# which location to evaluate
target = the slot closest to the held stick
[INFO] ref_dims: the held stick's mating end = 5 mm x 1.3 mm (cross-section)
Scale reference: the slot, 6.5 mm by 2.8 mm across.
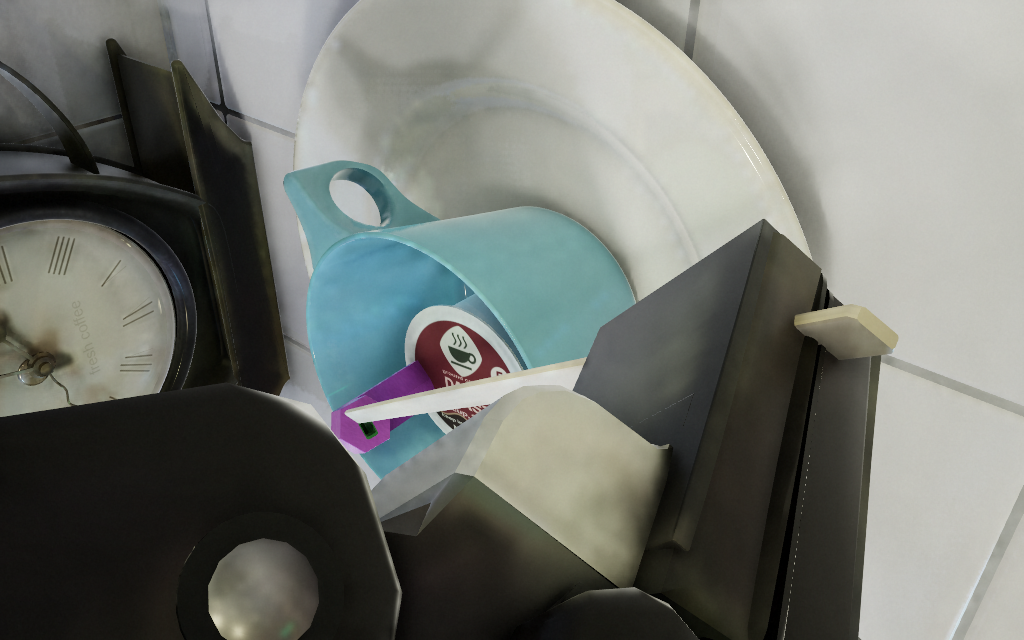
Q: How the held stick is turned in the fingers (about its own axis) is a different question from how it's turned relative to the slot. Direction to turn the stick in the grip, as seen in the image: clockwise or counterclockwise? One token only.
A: clockwise

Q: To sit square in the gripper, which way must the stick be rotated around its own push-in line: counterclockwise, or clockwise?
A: It must be rotated clockwise, by 5 degrees.

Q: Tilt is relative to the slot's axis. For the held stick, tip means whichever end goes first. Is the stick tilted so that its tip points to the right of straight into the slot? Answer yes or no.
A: no

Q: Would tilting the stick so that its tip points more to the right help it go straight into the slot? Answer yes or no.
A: yes

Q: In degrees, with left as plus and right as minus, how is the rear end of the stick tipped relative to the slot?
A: -2°

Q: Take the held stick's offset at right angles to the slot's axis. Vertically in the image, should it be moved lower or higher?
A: Lower

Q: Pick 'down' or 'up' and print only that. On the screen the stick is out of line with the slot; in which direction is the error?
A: up

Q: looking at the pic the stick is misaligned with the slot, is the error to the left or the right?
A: to the left

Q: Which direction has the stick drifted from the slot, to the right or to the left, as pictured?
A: It has drifted to the left.

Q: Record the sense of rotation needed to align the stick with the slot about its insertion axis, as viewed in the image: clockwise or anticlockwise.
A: clockwise
